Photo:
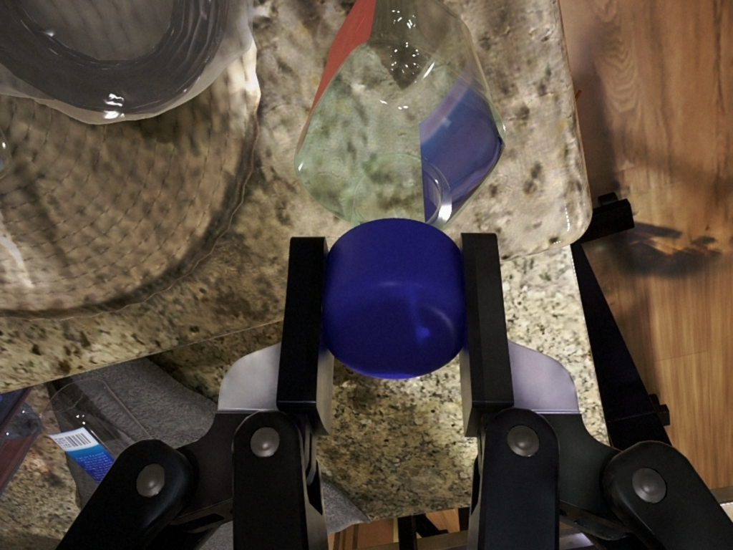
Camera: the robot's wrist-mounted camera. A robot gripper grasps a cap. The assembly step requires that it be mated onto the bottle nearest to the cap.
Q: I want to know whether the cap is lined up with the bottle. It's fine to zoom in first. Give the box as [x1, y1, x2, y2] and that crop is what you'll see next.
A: [240, 80, 550, 390]
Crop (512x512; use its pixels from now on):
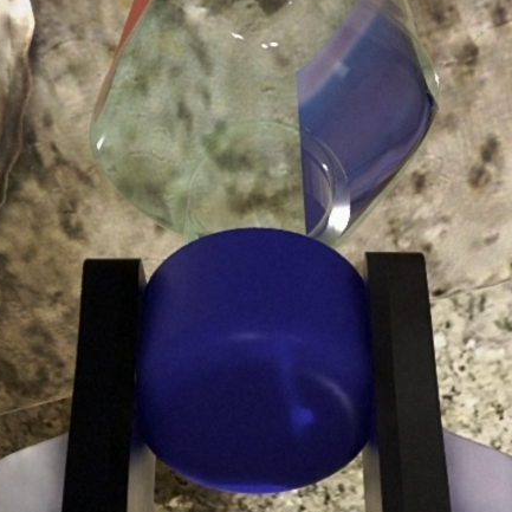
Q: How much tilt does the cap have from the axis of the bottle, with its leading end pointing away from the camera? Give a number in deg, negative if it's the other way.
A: -6
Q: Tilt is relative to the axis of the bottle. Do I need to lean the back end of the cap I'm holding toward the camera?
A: Yes.
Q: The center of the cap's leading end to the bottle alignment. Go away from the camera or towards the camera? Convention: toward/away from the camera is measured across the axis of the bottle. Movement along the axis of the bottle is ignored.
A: Away
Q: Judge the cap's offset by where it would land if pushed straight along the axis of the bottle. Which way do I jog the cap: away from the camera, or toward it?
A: away
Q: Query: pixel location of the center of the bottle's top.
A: x=258, y=247
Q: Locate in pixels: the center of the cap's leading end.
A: x=255, y=318
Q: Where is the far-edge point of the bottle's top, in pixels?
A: x=257, y=310
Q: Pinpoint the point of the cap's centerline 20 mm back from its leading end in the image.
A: x=254, y=431
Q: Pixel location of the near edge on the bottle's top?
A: x=259, y=177
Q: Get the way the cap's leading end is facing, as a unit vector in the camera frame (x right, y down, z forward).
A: [0.04, -0.68, 0.73]
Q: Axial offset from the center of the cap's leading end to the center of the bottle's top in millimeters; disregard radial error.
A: 29.4 mm
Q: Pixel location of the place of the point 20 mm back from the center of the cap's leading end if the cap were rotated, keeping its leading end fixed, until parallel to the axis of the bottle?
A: x=254, y=418
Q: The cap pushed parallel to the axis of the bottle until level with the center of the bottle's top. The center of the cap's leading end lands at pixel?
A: x=257, y=208
